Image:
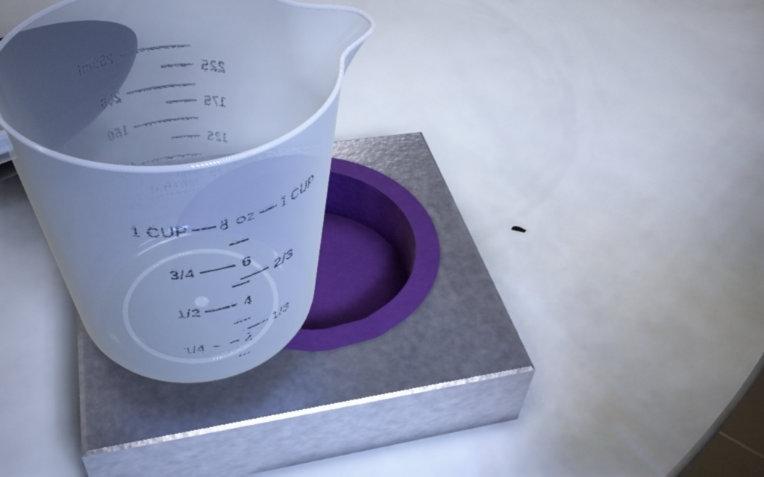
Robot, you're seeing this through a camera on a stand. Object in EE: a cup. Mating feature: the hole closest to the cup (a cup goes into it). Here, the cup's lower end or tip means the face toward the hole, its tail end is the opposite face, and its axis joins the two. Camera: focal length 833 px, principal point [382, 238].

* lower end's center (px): [201, 303]
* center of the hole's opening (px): [307, 241]
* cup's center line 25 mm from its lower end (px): [194, 245]
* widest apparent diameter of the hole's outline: 219 px
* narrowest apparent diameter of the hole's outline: 159 px
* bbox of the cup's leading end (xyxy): [96, 234, 304, 386]
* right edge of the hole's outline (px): [415, 237]
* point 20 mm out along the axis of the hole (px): [308, 198]
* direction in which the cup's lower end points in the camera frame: [-0.06, 0.73, 0.69]
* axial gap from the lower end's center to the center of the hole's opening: 4 mm
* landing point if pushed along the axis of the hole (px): [202, 312]
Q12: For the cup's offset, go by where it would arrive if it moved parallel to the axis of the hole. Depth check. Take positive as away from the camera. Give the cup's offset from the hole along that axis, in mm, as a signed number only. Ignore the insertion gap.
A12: -28
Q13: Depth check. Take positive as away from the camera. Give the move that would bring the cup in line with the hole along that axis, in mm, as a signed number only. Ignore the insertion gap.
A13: +28
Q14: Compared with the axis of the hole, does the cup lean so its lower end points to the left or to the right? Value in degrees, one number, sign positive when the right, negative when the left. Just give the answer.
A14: 1
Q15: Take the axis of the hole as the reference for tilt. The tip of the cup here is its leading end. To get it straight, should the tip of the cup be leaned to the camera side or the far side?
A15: Lean it 3° to the far side.
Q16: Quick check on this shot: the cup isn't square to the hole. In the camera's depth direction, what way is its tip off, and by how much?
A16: Toward the camera, 3°
